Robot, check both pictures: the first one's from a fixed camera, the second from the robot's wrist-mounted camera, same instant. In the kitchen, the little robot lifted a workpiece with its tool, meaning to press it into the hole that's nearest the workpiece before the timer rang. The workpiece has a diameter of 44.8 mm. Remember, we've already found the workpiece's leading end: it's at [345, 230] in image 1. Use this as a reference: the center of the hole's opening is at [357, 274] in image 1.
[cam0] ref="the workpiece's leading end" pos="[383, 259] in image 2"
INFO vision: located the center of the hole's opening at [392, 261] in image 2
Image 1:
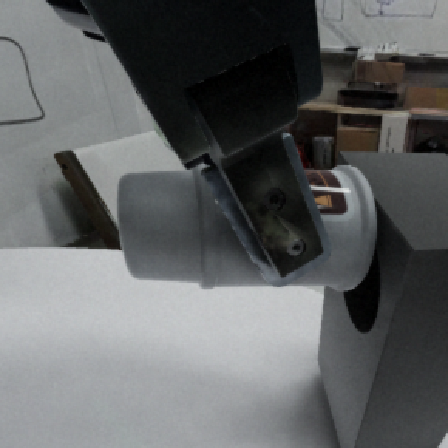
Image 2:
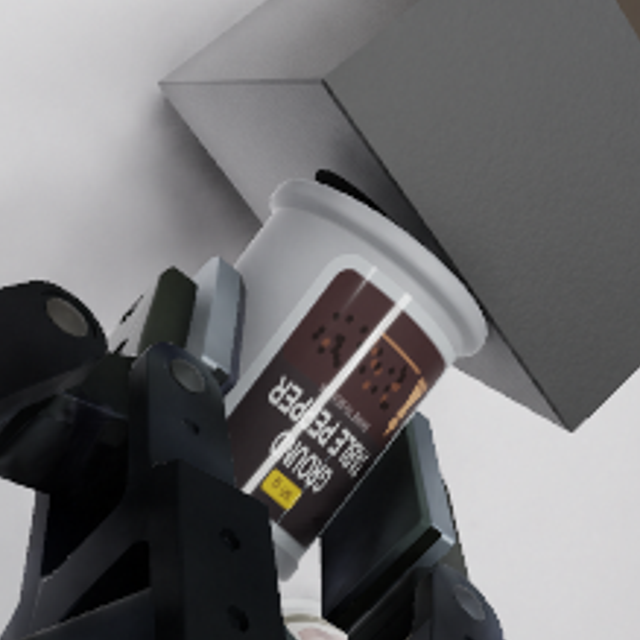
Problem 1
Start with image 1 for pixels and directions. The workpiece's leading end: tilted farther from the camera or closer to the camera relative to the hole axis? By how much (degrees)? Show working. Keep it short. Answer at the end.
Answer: If it were straight, the workpiece would be seen about 73° from end-on
It's seen about 62° from end-on
Its rear end leans 73 - 62 = 11° closer to the camera, so its leading end points farther from the camera
Answer: 11° farther
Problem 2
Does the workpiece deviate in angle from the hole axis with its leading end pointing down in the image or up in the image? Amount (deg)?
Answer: 1° down
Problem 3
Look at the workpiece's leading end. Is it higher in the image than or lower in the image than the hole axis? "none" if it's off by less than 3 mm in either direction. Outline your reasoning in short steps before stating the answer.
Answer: Leading end at [345, 230], hole at [357, 274]
Gap along the axis ≈ 4.8 mm
Pushed straight in, it lands at [357, 229]
Its miss has a component of 45.0 px up in the image
Scale that way ≈ 2.64 px/mm
Offset = 45.0 / 2.64 = 17.0 mm
Answer: higher
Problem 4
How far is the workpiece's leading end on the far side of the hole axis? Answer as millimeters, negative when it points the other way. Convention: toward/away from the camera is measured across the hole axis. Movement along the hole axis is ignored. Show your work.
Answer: Image 1: leading end at [345, 230], hole at [357, 274]
Image 2: leading end at [383, 259], hole at [392, 261]
Let g be the gap along the axis, d the offset away from image 1's camera, and s the offset downward in image 1
s ≈ -17.0 mm
In image 1 it looks 3.4 mm out along the axis: 0.95 g + 0.32 d + 0.02 s = 3.4
In image 2 it looks -1.2 mm across the axis (down is positive): -0.98 d + 0.21 s = -1.2
Solving: g = 4.8 mm, d = -2.4 mm
Answer: -2.4
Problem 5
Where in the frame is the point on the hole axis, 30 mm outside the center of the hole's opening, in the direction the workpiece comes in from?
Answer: [279, 280]
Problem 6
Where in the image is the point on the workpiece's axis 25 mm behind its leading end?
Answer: [280, 230]
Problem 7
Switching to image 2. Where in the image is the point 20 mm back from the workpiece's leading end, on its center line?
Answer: [313, 350]
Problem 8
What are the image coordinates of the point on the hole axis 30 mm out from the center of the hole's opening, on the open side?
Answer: [272, 365]
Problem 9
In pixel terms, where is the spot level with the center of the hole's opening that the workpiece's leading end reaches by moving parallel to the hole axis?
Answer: [403, 242]
